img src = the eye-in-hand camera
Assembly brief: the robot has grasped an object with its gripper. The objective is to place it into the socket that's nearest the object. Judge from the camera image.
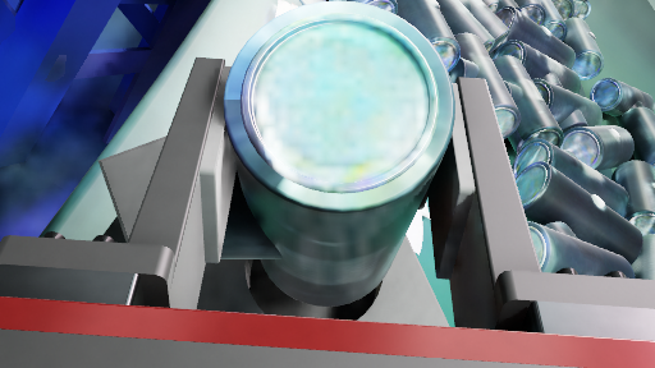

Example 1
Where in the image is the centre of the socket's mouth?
(314, 264)
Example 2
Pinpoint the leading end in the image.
(326, 238)
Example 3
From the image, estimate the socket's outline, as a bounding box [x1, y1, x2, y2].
[245, 198, 384, 334]
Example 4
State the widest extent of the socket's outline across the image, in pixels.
139
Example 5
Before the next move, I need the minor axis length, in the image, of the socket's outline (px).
135
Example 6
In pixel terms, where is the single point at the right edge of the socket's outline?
(384, 264)
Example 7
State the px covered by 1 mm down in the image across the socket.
2.8
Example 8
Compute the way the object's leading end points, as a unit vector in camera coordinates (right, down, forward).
[-0.03, 0.33, 0.94]
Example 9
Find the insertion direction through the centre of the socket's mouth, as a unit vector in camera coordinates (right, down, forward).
[-0.04, 0.33, 0.94]
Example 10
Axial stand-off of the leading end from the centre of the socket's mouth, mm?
Can't tell exactly when looking along the axis: about 0 to 27 mm. A side view would settle it.
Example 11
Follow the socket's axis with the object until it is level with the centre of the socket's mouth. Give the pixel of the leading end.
(325, 244)
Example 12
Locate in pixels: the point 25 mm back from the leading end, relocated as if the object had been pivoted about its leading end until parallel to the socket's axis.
(329, 217)
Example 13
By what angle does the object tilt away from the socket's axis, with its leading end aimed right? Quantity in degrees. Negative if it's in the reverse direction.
1
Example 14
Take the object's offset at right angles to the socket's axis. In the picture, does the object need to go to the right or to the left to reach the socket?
It needs to go to the left.
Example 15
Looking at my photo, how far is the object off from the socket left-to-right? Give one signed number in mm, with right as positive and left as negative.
+3.8 mm
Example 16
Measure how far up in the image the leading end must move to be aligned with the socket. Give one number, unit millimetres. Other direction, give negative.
-7.0
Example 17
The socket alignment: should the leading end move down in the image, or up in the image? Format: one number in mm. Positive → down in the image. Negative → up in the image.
7.0
